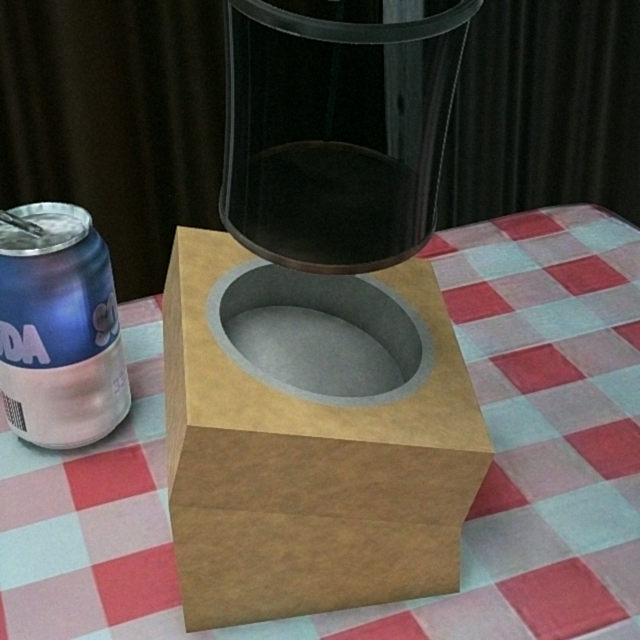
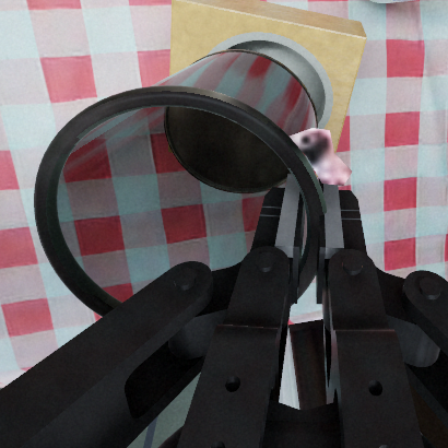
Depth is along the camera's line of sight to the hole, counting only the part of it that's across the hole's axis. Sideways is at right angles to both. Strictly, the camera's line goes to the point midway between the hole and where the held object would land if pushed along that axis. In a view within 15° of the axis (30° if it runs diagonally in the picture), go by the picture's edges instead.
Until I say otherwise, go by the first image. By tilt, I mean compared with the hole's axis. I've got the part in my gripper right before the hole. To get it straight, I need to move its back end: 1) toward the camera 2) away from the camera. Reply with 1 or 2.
2
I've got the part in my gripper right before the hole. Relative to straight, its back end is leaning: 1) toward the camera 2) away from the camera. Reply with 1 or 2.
1
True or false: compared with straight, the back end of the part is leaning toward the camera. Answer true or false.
true
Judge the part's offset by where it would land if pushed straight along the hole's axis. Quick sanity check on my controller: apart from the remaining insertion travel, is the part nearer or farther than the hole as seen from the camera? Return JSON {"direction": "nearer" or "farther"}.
{"direction": "nearer"}
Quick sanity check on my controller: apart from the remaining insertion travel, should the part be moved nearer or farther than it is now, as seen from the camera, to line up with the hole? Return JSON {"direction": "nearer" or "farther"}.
{"direction": "farther"}
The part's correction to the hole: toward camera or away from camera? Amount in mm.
Away from camera, 9.2 mm.
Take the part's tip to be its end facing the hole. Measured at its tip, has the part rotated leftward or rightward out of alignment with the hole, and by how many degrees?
Rightward, 9°
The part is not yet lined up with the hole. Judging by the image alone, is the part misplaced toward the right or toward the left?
Toward the left
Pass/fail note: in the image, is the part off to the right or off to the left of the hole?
Off to the left
